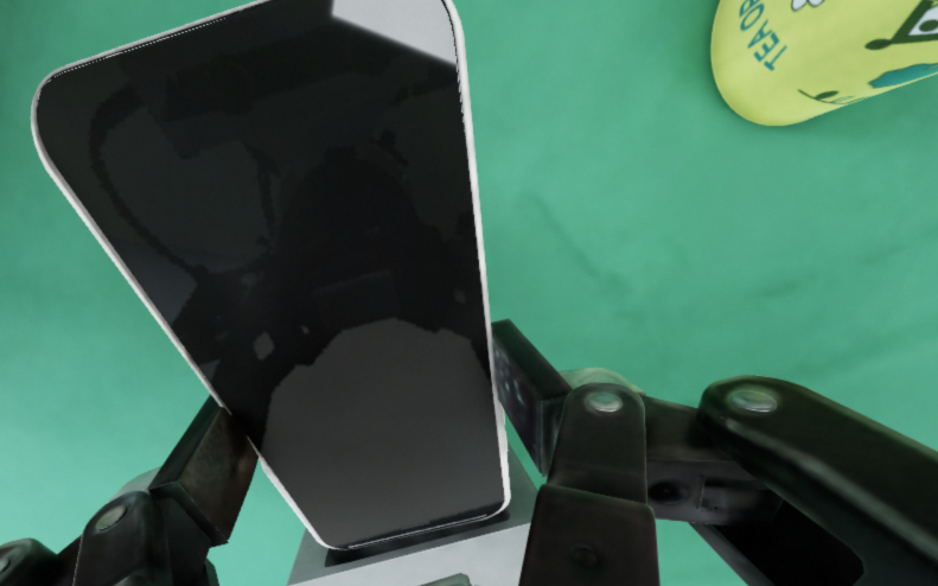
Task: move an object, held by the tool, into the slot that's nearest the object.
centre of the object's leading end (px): (416, 524)
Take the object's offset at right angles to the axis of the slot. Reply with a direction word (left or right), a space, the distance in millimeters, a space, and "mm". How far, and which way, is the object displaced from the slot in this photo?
right 1.9 mm
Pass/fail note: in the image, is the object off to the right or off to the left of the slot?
Off to the right
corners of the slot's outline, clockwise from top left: (328, 545), (502, 498), (511, 519), (323, 569)
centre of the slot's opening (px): (414, 533)
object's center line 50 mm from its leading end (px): (384, 441)
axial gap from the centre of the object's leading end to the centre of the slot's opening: 3.5 mm
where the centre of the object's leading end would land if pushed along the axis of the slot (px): (419, 531)
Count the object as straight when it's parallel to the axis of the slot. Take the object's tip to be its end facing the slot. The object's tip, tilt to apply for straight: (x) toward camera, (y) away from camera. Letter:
x
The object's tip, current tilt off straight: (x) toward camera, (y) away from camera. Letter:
y
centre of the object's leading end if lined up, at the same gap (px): (412, 526)
